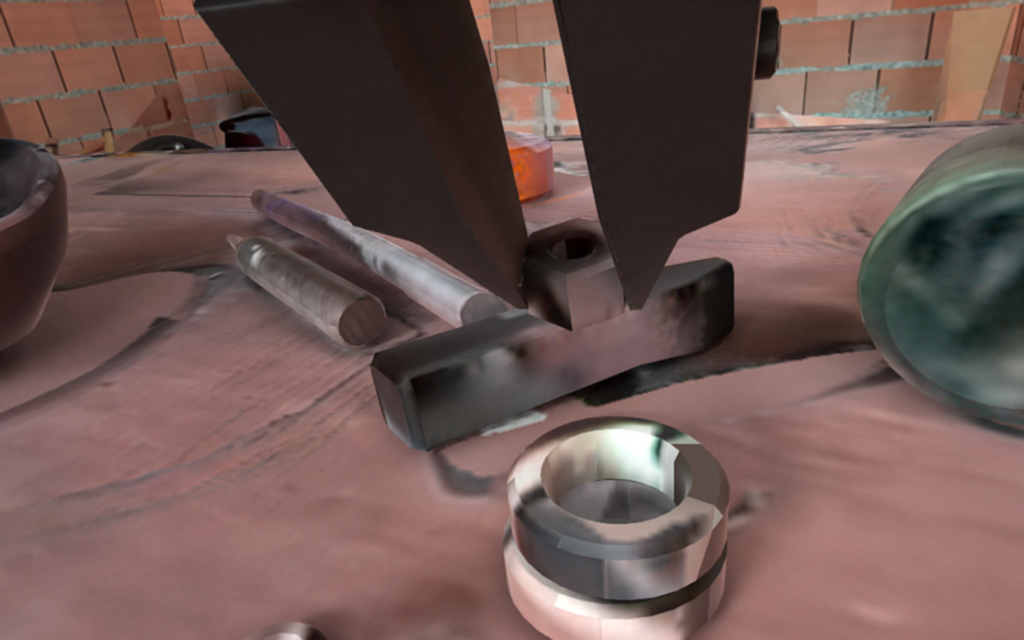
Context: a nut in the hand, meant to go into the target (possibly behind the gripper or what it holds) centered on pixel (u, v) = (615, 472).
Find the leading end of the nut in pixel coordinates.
(579, 300)
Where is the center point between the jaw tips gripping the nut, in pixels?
(581, 289)
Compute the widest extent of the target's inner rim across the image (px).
149 px
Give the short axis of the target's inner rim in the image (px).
92 px
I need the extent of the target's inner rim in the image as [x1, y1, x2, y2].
[542, 430, 691, 523]
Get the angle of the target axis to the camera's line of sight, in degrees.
52°
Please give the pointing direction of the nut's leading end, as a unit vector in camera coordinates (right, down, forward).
[0.16, 0.76, 0.62]
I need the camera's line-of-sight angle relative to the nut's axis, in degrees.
52°
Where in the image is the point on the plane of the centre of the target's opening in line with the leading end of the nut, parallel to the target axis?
(589, 483)
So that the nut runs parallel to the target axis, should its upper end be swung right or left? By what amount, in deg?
right, 2°
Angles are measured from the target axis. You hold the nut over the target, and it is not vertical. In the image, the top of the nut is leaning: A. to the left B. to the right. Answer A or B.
A
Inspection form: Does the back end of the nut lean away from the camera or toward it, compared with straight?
The back end leans 15° toward the camera.
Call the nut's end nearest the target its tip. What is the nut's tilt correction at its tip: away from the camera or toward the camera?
The tip needs 15° toward the camera.
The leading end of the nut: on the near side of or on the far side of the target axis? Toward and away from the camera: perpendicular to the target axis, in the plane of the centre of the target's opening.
near side
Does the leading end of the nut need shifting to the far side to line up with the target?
yes
